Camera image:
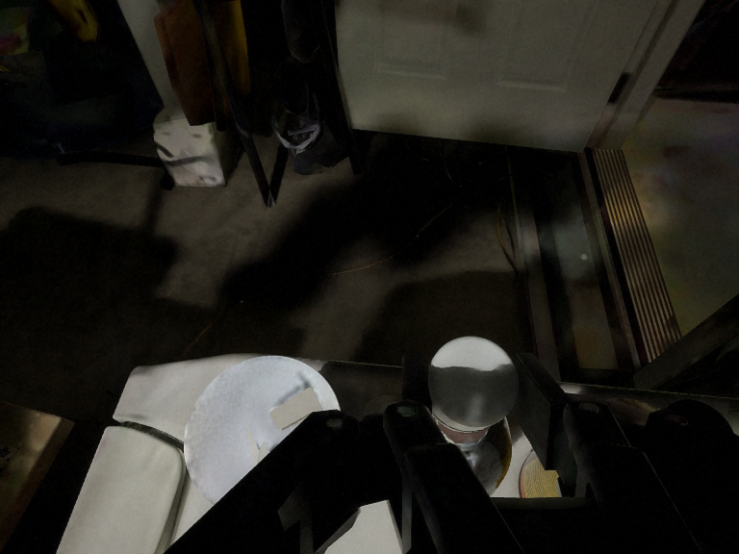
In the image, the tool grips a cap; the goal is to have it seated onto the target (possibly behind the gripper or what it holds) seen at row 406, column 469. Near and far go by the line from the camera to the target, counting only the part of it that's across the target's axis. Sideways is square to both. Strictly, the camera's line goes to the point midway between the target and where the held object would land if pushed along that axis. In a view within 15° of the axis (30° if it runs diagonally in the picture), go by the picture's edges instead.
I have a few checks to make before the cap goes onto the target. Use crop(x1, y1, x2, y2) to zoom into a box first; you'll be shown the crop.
crop(330, 310, 540, 520)
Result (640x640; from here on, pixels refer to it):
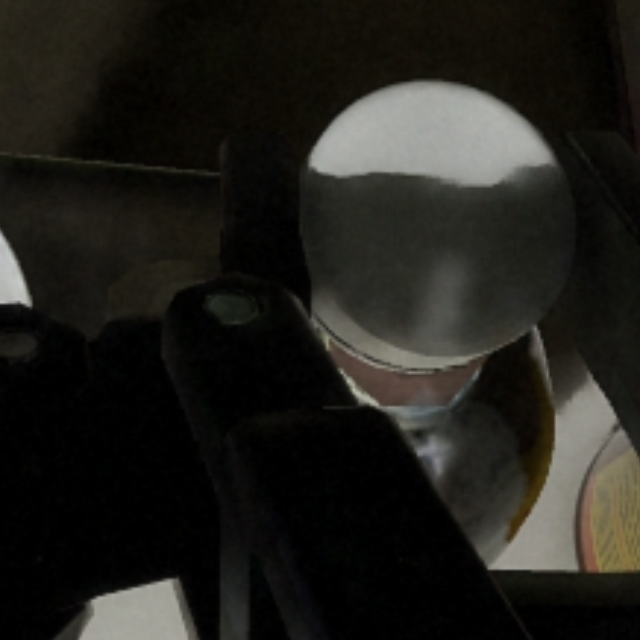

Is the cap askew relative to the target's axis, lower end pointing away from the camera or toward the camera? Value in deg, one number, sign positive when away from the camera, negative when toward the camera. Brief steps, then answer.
If it were straight, the cap would be seen about 22° from end-on
It's seen about 13° from end-on
Its tail end leans 22 - 13 = 9° toward the camera, so its lower end points away from the camera
So: 9

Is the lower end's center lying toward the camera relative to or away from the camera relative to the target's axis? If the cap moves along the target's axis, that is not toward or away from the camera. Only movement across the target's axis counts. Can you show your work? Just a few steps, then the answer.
Lower end at (409, 238), target at (424, 293)
Gap along the axis ≈ 38.9 mm
Pushed straight on, it lands at (366, 330)
Its miss has a component of 60.8 px toward the camera
Scale that way ≈ 6.66 px/mm
Offset = 60.8 / 6.66 = 9.1 mm
So: toward

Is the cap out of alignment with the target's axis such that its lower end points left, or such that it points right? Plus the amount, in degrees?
6° left
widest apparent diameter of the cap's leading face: 268 px
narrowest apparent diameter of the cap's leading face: 250 px
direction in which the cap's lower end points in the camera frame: [0.01, 0.35, 0.94]
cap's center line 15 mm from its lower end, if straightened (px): (431, 193)
